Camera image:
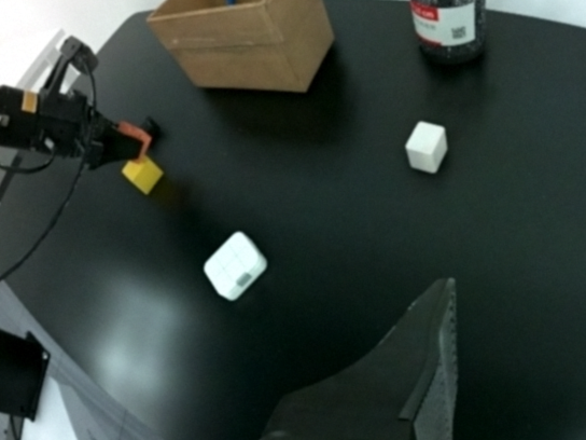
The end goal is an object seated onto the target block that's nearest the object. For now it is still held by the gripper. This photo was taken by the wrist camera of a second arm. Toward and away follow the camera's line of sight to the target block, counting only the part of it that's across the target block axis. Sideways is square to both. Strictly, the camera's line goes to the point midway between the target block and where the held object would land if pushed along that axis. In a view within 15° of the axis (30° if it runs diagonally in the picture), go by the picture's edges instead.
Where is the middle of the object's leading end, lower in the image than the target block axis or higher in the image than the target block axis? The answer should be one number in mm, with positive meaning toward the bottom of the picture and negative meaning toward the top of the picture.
-20.0

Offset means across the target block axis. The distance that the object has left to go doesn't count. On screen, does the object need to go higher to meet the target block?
No

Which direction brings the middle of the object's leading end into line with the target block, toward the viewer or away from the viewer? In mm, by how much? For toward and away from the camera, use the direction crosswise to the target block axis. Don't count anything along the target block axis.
Can't tell exactly from this view: somewhere between 2.0 mm toward and 10.0 mm away. I'd look again from closer, or from another side.

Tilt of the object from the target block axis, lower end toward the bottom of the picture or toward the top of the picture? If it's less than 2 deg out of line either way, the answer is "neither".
Up

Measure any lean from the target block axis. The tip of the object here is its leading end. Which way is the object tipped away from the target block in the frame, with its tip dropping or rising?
rising
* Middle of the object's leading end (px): (140, 147)
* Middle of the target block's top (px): (135, 164)
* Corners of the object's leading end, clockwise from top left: (141, 129), (151, 137), (139, 165), (130, 156)
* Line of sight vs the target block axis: 58 deg
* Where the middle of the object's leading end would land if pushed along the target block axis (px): (146, 152)
